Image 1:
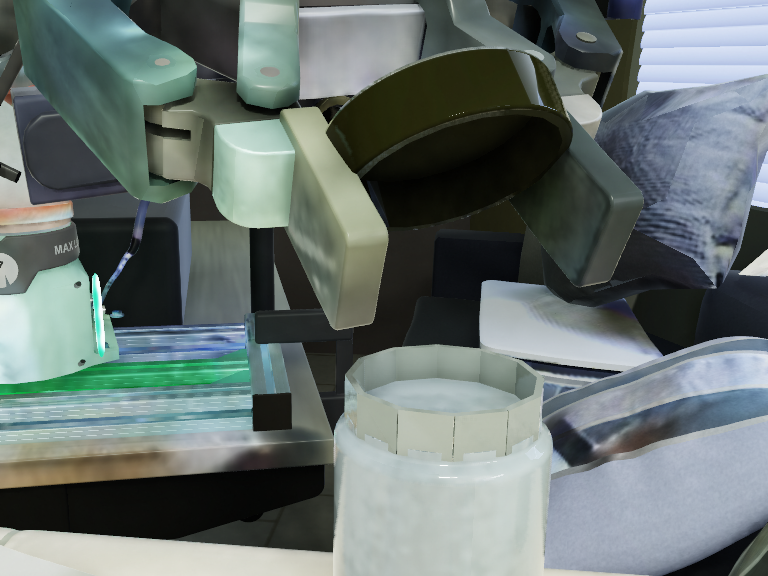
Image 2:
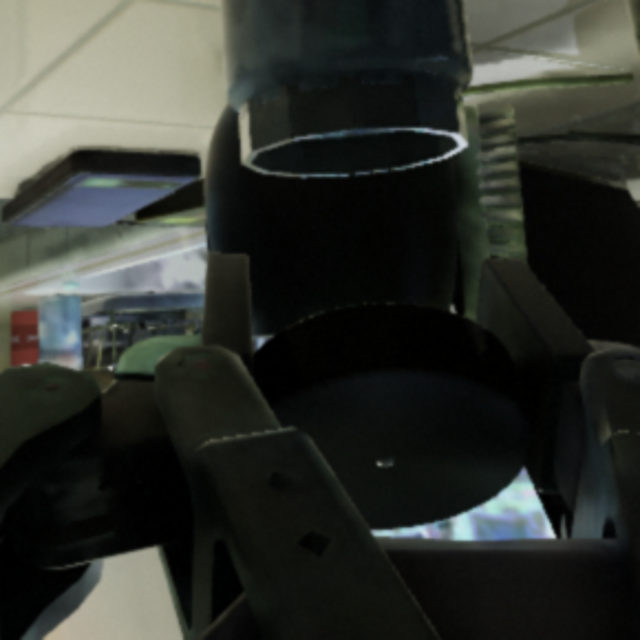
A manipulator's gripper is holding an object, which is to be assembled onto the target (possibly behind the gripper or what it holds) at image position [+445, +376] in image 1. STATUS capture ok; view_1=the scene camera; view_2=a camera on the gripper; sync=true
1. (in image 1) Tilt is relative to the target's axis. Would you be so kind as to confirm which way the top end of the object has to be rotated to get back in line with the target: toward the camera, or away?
Toward
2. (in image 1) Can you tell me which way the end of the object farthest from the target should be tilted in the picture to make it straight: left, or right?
Right
